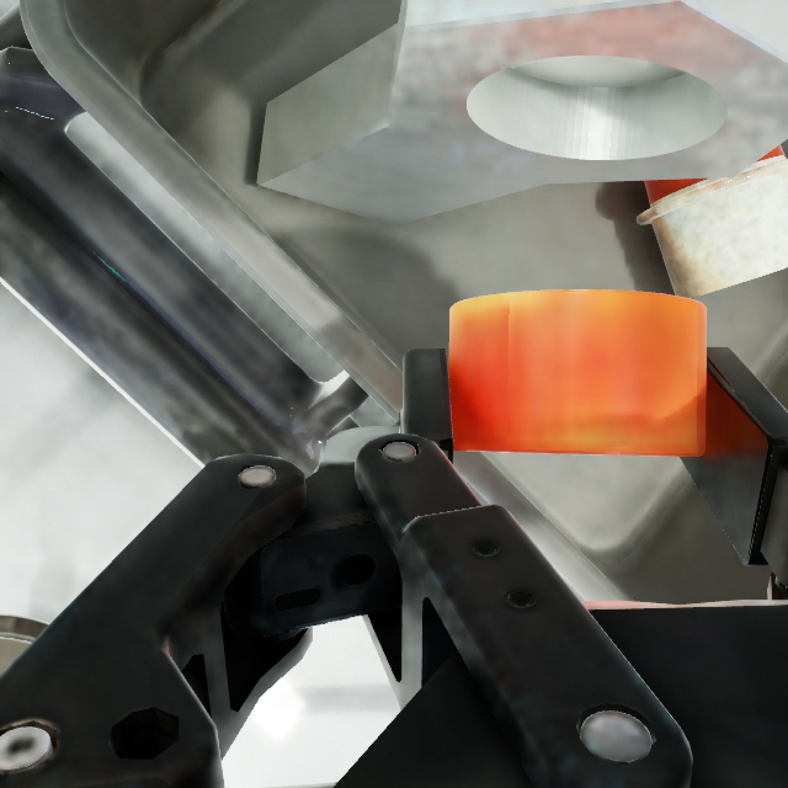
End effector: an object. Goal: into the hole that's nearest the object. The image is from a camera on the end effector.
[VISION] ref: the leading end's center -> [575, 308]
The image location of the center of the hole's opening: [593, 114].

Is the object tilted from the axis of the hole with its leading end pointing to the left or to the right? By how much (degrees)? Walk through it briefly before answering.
Leading end at [575, 308]
20 mm back along its center line: [573, 425]
If it were straight, that would be at [563, 424]
The difference has a component of 9.7 px to the right
At about 6.0 px/mm, that's 9.7 / 6.0 = 1.6 mm
Its tail end leans asin(1.6 / 20) = 5° that way, so its leading end points to the left
Final answer: left, 5°
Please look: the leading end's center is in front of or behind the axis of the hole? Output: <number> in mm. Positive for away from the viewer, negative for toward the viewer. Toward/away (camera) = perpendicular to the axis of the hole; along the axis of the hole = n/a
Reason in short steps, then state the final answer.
Leading end at [575, 308], hole at [593, 114]
Gap along the axis ≈ 33.8 mm
Pushed straight in, it lands at [593, 118]
Its miss has a component of 4.2 px away from the viewer
Scale that way ≈ 2.31 px/mm
Offset = 4.2 / 2.31 = 1.8 mm
Final answer: 1.8
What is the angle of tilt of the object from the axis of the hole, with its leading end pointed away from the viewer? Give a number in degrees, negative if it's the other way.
-3
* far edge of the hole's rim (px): [588, 159]
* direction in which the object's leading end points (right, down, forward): [0.02, -1.00, 0.05]
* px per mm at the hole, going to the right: 5.9
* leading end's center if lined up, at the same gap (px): [574, 306]
